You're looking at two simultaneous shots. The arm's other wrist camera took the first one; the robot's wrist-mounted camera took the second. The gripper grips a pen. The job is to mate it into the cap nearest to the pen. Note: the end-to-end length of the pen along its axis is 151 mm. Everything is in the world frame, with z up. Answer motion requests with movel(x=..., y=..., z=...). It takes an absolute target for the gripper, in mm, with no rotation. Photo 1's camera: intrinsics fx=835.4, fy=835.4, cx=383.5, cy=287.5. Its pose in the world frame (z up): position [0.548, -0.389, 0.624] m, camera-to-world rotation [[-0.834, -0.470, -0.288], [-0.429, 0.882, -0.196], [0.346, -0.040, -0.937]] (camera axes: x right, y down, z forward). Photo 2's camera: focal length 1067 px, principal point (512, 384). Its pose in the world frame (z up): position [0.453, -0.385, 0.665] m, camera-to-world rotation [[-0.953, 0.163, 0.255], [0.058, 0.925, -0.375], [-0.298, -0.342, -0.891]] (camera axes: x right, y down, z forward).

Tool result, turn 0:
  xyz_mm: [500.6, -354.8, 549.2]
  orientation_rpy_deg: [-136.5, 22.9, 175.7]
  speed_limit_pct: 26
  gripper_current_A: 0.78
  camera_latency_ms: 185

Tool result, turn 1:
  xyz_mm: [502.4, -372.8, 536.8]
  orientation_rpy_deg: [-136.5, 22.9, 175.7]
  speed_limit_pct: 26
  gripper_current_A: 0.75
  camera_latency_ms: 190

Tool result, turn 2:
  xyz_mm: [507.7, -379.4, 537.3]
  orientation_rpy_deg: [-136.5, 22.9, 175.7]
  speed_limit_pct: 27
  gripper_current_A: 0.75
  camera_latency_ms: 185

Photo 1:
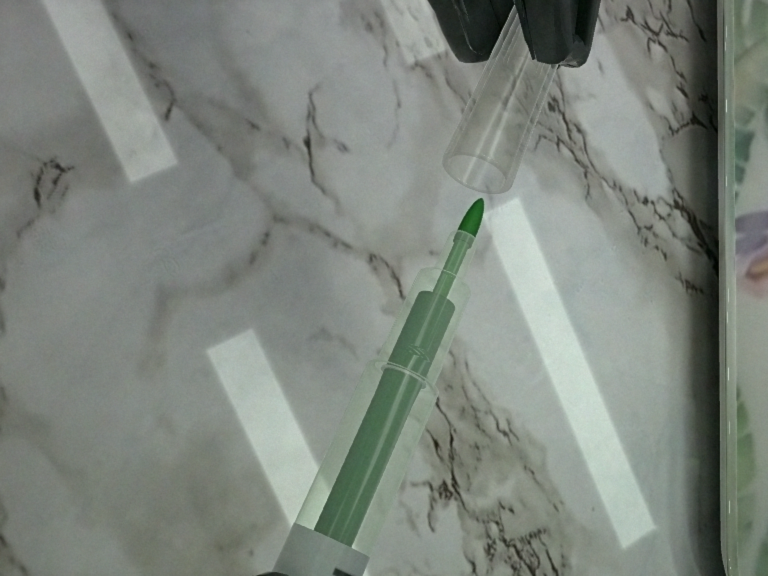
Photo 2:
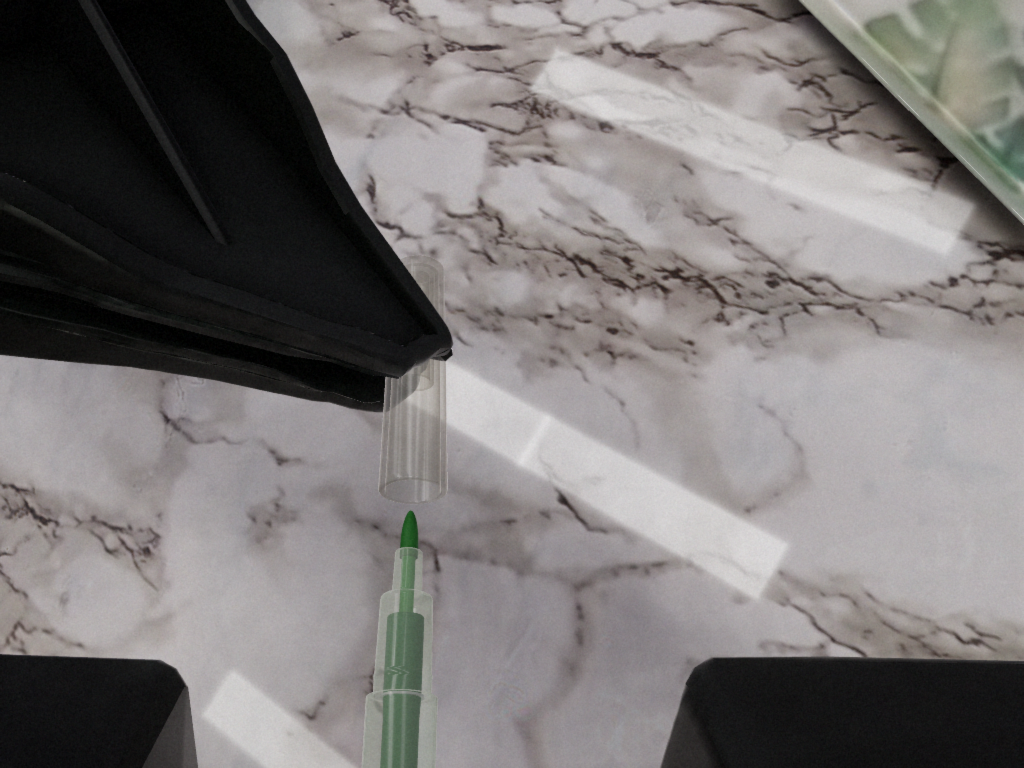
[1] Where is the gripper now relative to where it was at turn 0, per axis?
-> [7.1, -24.6, -11.9]
